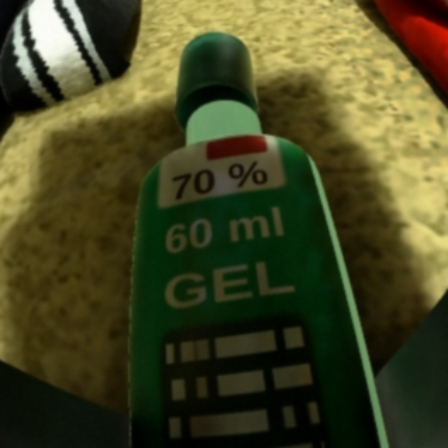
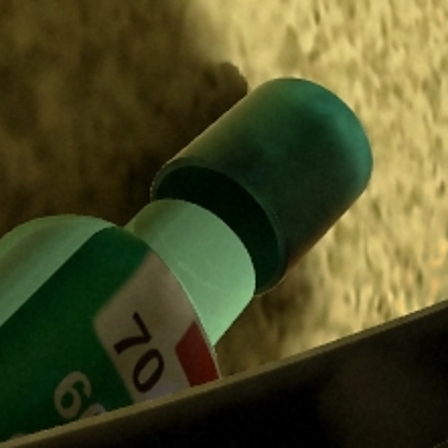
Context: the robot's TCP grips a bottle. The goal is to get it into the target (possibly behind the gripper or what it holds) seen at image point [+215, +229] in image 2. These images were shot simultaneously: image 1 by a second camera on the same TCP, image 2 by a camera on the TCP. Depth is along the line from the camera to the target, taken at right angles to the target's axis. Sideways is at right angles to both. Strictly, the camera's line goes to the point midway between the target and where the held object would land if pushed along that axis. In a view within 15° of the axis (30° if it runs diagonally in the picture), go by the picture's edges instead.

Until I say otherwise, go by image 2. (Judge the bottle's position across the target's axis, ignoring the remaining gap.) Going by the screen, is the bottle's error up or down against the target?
The error is down on the screen.

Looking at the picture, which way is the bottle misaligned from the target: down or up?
Down

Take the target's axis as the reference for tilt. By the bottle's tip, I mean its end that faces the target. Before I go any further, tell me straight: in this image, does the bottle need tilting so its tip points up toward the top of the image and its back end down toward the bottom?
No

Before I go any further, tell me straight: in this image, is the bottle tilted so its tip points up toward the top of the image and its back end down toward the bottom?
Yes

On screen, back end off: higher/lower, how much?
Lower, 3.2°

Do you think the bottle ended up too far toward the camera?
No

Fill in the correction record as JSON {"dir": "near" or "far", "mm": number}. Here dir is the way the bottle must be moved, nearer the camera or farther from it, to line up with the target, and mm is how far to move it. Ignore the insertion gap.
{"dir": "near", "mm": 1.9}
